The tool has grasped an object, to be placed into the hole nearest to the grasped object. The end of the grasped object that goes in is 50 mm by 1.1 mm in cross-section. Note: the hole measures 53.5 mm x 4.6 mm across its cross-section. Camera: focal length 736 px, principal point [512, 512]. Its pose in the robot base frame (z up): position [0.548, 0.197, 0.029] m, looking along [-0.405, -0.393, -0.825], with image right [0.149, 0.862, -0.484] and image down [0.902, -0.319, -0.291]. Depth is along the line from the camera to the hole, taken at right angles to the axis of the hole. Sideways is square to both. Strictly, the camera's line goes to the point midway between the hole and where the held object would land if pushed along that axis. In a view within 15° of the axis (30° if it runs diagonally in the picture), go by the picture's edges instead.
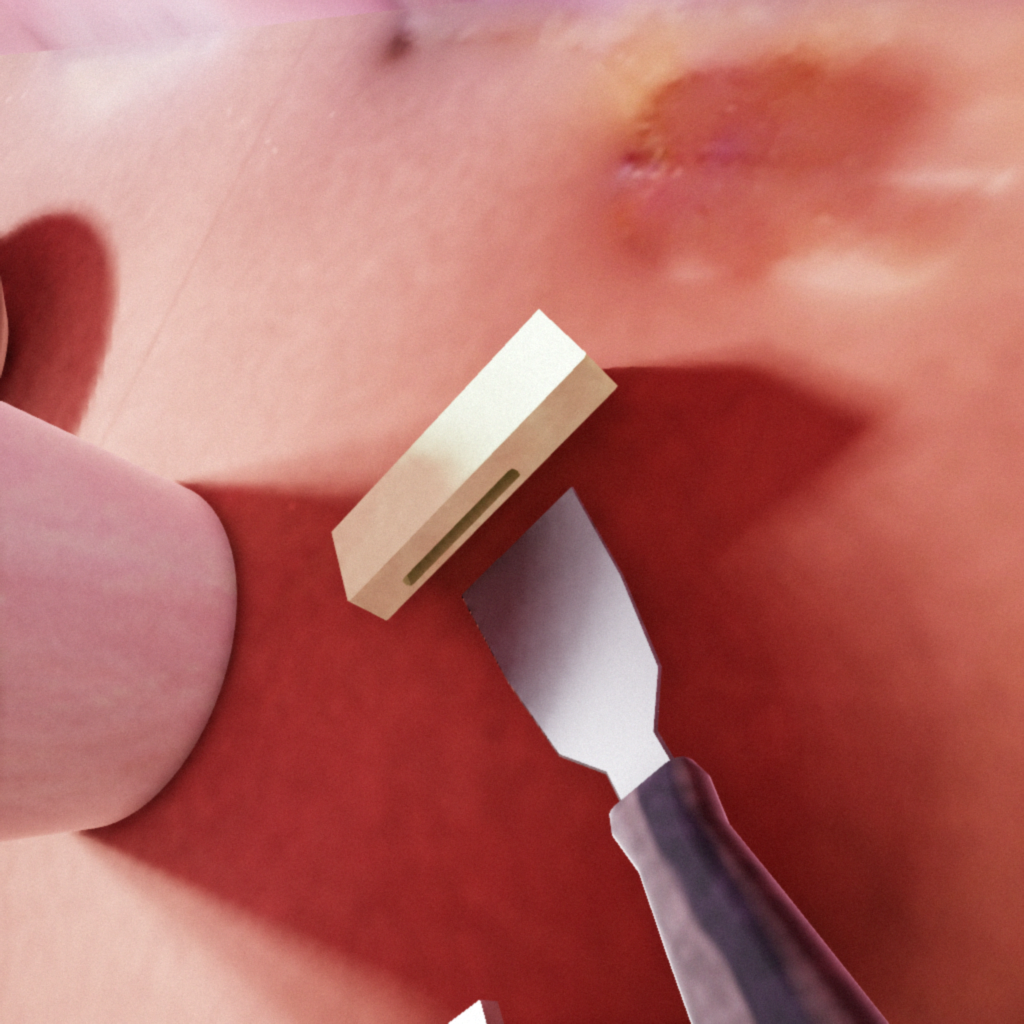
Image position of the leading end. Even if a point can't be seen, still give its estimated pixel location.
[516, 542]
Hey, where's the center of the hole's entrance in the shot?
[459, 528]
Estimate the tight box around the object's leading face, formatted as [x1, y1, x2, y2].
[461, 487, 572, 596]
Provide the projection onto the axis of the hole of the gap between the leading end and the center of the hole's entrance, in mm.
15.7 mm
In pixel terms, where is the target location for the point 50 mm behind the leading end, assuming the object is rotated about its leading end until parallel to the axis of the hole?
[579, 654]
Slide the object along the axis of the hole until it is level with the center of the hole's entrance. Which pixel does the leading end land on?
[500, 515]
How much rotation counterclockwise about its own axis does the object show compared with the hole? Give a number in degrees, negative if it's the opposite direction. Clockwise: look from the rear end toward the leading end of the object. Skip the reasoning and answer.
0
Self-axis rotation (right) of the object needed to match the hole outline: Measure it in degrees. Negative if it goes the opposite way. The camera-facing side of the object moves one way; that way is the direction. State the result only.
0
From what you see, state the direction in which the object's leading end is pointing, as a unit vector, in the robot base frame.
[-0.86, -0.40, -0.32]
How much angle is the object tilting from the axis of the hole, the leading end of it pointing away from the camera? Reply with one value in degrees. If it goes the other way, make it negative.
-1
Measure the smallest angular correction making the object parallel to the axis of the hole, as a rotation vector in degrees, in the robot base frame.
[0, 0, 1]
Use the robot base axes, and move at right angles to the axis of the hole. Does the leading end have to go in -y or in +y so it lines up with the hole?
-y
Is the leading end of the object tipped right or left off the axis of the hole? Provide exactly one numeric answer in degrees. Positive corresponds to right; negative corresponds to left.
1
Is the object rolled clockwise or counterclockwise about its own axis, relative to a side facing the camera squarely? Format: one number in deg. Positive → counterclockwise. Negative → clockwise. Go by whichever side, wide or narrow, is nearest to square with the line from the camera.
21
